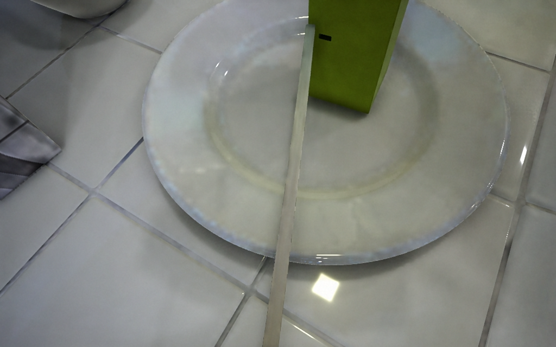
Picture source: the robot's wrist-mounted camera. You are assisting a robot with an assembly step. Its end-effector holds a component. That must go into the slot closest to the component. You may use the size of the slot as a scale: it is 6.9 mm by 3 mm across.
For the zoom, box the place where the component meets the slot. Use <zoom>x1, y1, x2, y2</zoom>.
<zoom>260, 0, 360, 100</zoom>
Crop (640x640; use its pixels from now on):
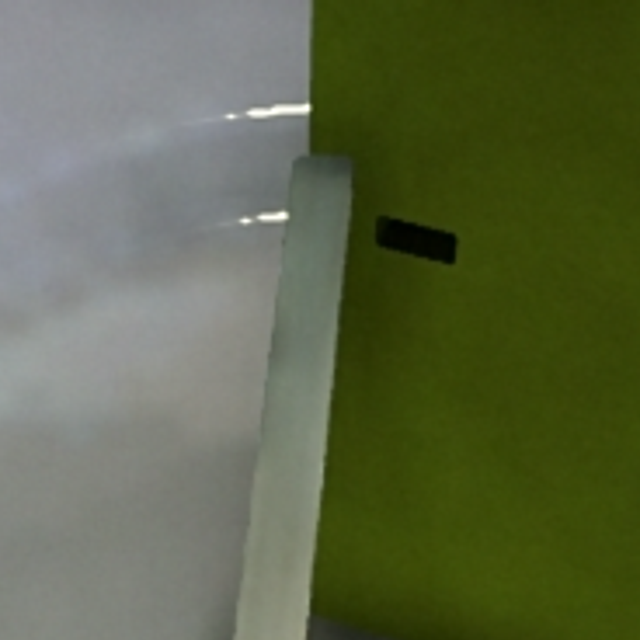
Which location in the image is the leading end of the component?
(324, 162)
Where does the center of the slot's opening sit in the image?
(415, 240)
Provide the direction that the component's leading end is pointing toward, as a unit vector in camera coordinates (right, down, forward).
[0.13, -0.89, 0.44]
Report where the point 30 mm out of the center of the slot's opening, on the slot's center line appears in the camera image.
(266, 495)
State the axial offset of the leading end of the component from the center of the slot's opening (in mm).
1.3 mm
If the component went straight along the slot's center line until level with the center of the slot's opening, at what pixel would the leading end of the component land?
(330, 151)
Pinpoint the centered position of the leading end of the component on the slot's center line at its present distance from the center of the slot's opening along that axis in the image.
(409, 250)
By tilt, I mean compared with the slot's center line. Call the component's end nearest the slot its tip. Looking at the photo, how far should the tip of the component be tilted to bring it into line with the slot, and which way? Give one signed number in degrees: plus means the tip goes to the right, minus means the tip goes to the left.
16.7°
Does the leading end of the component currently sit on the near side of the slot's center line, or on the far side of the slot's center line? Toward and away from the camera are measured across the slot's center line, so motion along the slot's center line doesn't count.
Near side
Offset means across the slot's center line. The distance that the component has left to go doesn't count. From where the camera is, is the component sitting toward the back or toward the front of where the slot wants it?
front
